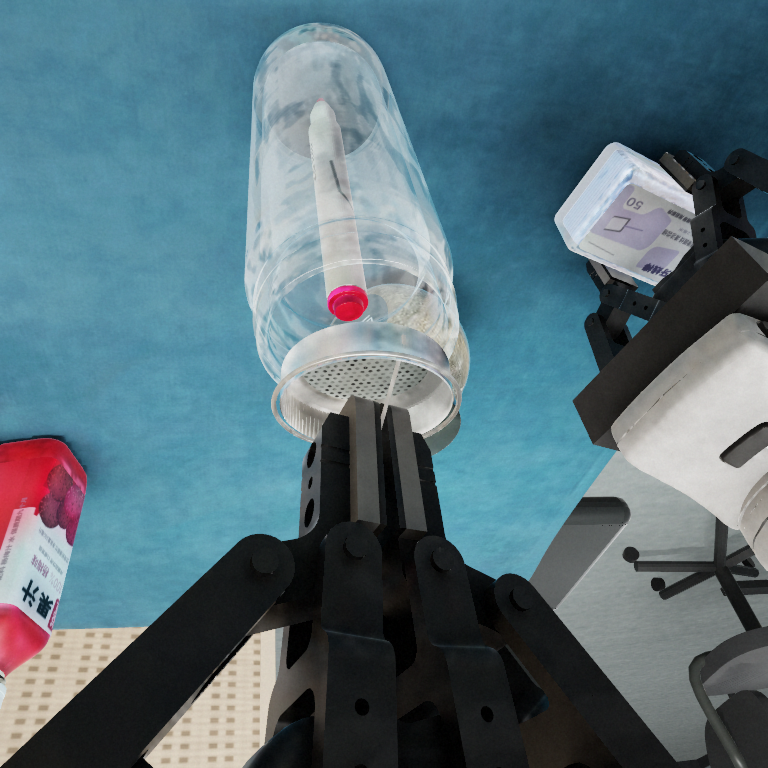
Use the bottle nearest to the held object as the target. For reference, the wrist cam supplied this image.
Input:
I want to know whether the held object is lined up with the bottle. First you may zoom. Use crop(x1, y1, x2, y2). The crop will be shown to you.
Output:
crop(190, 200, 500, 510)
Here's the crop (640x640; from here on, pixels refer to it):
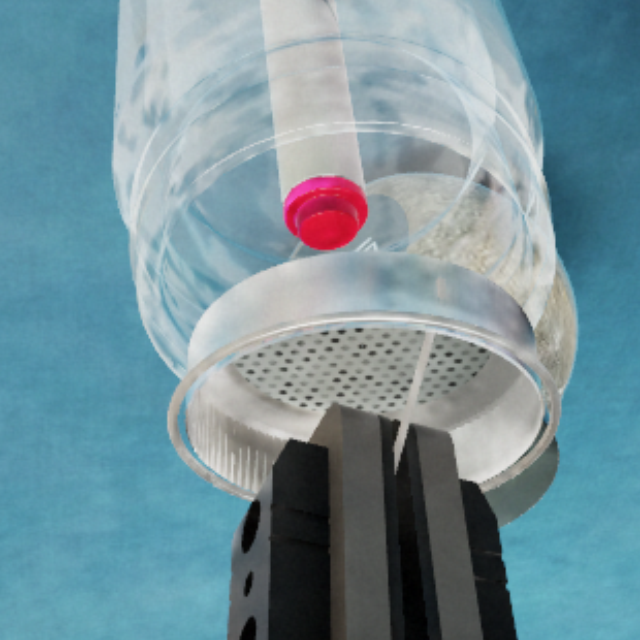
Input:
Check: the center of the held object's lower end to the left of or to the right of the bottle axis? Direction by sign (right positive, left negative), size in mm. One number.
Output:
0.5
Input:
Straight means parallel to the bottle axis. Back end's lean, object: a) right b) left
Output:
b
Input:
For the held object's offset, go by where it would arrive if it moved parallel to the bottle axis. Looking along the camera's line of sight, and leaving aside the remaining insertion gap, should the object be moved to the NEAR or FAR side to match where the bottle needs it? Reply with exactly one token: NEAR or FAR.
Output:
NEAR
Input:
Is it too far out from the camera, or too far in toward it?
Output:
Too far out from the camera, 0.6 mm.
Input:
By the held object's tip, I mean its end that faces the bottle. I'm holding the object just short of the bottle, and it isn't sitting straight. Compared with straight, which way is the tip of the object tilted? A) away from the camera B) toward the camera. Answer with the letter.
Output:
B
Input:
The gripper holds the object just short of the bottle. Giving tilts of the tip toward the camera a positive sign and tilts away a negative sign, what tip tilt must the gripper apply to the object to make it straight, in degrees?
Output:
-11.2°
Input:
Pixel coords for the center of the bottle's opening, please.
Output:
(350, 292)
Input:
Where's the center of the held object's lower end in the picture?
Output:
(362, 343)
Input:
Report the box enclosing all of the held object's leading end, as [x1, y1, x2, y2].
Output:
[199, 241, 522, 425]
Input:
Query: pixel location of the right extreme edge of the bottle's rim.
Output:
(538, 263)
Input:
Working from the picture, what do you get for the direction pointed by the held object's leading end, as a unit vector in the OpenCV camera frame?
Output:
[-0.05, -0.84, 0.54]
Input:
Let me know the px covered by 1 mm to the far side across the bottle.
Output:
5.3
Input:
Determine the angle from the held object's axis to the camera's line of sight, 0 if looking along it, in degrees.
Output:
55.8 degrees
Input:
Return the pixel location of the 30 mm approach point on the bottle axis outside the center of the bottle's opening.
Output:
(375, 452)
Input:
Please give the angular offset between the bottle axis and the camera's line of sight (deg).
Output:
42.1 degrees
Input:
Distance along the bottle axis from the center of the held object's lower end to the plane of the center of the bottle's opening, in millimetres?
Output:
9.9 mm
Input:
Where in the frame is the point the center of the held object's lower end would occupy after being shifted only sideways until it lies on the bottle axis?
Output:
(358, 341)
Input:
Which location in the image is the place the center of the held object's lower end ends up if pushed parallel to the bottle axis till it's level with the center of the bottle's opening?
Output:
(354, 295)
